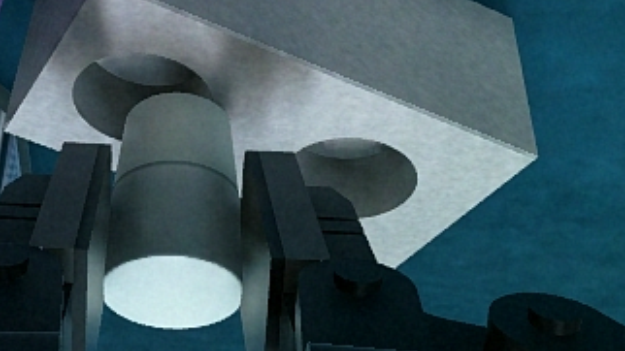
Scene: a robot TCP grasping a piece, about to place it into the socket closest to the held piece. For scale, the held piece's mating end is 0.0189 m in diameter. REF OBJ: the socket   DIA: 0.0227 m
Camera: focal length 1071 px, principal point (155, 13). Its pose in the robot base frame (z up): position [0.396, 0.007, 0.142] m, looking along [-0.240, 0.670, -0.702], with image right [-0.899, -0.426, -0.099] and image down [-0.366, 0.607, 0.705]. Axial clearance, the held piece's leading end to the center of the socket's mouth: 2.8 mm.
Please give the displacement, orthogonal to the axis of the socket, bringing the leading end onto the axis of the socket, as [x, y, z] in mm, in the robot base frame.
[6.1, 0.9, 0.0]
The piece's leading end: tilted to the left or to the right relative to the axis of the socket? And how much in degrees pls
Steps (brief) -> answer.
Leading end at (178, 124)
30 mm back along its center line: (172, 294)
If it were straight, that would be at (159, 292)
The difference has a component of 12.5 px to the right
At about 7.19 px/mm, that's 12.5 / 7.19 = 1.7 mm
Its tail end leans asin(1.7 / 30) = 3° that way, so its leading end points to the left
So: 3° left
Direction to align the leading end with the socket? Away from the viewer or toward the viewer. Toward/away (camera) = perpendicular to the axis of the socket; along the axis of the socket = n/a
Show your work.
Leading end at (178, 124), socket at (142, 101)
Gap along the axis ≈ 2.8 mm
Pushed straight in, it lands at (179, 111)
Its miss has a component of 5.5 px away from the viewer
Scale that way ≈ 4.0 px/mm
Offset = 5.5 / 4.0 = 1.4 mm
So: toward
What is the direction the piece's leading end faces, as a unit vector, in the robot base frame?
[0.06, 0.01, -1.00]
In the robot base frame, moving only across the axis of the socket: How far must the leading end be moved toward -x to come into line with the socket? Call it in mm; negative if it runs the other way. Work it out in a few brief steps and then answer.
Move to the right ≈ -6.0 mm, along [-0.93, -0.36, 0.00]
Move away from the viewer ≈ -1.4 mm, along [-0.36, 0.93, 0.00]
x: -6.0 × -0.93 + -1.4 × -0.36 = 6.1 mm
So: -6.1
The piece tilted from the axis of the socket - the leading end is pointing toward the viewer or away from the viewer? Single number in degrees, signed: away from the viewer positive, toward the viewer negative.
-1
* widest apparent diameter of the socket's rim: 142 px
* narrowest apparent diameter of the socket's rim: 91 px
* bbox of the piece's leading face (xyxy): [125, 90, 231, 156]
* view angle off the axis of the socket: 50°
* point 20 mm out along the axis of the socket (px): (128, 205)
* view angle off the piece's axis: 52°
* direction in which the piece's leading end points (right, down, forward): [0.04, -0.72, 0.69]
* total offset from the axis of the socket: 6.2 mm
